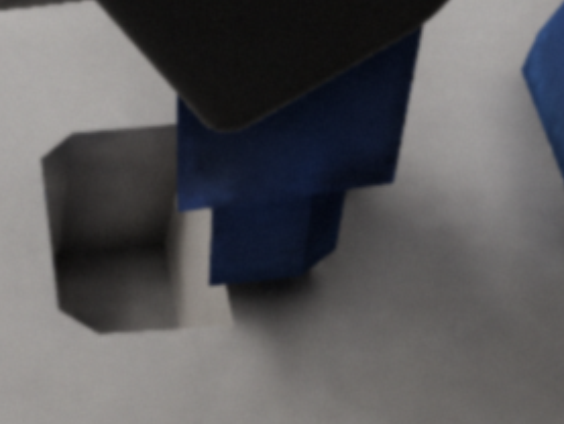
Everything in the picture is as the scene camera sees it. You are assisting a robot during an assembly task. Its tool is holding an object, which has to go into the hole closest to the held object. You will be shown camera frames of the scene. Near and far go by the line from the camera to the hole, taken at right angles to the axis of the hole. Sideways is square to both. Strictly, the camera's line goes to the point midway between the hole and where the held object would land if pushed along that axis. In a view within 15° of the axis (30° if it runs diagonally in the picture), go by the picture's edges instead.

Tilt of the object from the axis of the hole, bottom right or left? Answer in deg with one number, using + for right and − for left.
12

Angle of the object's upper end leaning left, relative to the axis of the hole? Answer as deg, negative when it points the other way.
12

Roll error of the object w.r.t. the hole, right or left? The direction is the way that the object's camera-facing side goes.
Left

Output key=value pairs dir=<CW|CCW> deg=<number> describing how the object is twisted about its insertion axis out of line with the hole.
dir=CW deg=10

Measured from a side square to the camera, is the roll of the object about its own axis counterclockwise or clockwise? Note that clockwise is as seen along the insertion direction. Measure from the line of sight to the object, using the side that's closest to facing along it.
Counterclockwise

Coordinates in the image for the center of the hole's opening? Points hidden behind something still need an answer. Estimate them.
(130, 224)

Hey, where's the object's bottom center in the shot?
(273, 190)

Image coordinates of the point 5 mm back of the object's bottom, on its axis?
(278, 129)

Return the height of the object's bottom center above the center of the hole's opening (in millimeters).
2.3 mm

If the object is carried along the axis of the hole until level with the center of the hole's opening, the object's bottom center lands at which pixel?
(264, 217)

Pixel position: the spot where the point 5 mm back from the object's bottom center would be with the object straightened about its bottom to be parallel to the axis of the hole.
(295, 128)

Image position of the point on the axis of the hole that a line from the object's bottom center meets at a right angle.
(136, 198)
